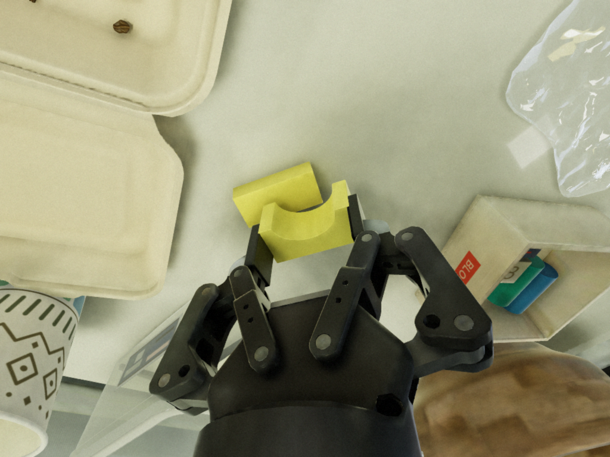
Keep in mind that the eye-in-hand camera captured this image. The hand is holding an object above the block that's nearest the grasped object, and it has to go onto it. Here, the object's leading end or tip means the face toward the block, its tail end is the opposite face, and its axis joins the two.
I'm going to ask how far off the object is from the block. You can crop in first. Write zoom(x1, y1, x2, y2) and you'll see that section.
zoom(210, 150, 440, 380)
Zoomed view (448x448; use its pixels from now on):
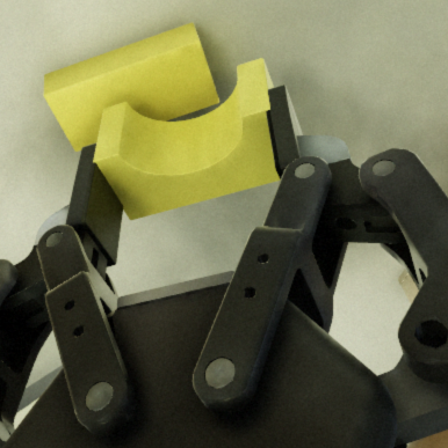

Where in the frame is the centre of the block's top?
(134, 99)

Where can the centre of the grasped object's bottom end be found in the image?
(195, 115)

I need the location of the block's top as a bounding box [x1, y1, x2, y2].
[41, 39, 221, 153]

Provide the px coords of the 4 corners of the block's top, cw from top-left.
(41, 95), (200, 39), (221, 103), (75, 153)

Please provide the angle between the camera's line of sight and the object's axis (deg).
36°

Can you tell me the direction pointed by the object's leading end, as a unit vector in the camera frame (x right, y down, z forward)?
[0.02, -0.64, 0.77]

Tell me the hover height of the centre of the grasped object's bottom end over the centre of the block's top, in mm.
13 mm

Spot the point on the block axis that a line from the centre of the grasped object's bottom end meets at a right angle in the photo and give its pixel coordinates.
(137, 119)

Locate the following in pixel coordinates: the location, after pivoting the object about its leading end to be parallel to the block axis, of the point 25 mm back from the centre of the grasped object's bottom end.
(208, 159)

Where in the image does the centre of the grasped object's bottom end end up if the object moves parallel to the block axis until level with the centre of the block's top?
(189, 95)

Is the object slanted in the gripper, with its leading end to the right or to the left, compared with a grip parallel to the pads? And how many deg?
0°

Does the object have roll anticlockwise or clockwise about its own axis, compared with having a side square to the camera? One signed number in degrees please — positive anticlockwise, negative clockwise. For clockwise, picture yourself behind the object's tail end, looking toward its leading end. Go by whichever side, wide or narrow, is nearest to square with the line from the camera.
21

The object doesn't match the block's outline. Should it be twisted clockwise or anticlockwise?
clockwise

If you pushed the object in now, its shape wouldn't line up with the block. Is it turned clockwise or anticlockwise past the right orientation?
It's turned anticlockwise past it.

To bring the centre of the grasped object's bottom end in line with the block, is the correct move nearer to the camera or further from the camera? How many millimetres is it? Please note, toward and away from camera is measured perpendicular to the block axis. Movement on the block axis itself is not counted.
nearer, 4 mm

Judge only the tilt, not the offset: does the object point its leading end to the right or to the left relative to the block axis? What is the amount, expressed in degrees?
right, 10°

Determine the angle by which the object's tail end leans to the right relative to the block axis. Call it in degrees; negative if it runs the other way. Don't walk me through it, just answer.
-10

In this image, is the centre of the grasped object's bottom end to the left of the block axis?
no

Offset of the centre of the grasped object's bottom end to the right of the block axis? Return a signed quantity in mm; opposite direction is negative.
20

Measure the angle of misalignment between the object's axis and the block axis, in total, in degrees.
10°
